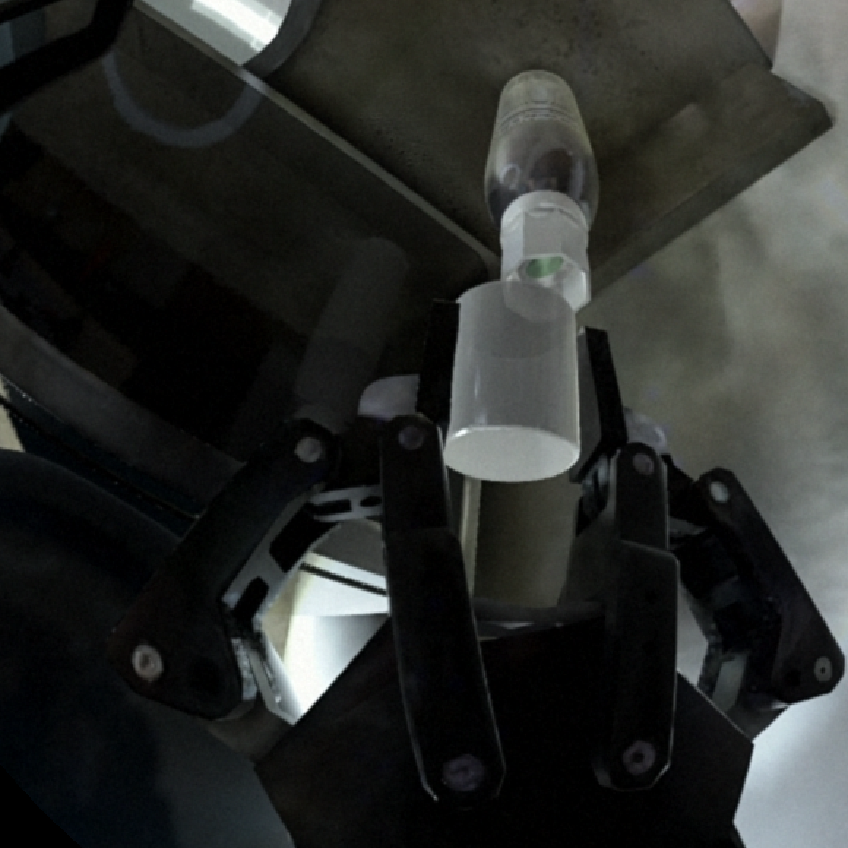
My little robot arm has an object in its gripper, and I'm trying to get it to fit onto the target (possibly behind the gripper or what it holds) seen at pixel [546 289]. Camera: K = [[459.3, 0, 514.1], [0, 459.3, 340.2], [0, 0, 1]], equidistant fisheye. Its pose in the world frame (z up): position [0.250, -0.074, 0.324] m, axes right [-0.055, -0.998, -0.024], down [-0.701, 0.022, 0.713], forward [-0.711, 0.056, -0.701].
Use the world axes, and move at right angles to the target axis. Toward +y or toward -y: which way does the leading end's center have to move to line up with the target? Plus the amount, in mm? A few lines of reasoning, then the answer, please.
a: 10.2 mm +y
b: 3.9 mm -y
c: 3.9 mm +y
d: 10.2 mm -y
Move to the right ≈ 10.3 mm, along [-0.03, -1.00, 0.00]
Move away from the viewer ≈ 3.2 mm, along [-1.00, 0.03, 0.00]
y: 10.3 × -1.0 + 3.2 × 0.03 = -10.2 mm
=> d
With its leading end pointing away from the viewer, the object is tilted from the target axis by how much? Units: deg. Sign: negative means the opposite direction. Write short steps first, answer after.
Leading end at x=512, y=324
30 mm back along its center line: x=509, y=418
If it were straight, that would be at x=508, y=410
The difference has a component of 8.5 px away from the viewer
At about 2.37 px/mm, that's 8.5 / 2.37 = 3.6 mm
Its rear end leans asin(3.6 / 30) = 7° that way, so its leading end points toward the viewer
=> -7
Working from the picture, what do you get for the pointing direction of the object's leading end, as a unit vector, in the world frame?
[0.12, 0.00, -0.99]
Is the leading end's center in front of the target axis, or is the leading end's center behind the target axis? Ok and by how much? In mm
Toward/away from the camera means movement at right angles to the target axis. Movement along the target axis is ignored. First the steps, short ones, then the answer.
Leading end at x=512, y=324, target at x=546, y=289
Gap along the axis ≈ 19.5 mm
Pushed straight on, it lands at x=513, y=281
Its miss has a component of 7.8 px toward the viewer
Scale that way ≈ 2.46 px/mm
Offset = 7.8 / 2.46 = 3.2 mm
=> 3.2 mm in front
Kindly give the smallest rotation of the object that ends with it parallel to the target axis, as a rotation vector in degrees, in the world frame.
[0, 7, 0]
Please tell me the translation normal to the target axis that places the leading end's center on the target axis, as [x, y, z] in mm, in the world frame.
[-3.5, -10.2, 0.0]
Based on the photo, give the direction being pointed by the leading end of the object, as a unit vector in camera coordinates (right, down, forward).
[0.02, -0.79, 0.61]
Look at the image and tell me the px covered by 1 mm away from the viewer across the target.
2.4
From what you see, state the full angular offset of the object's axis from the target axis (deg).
7
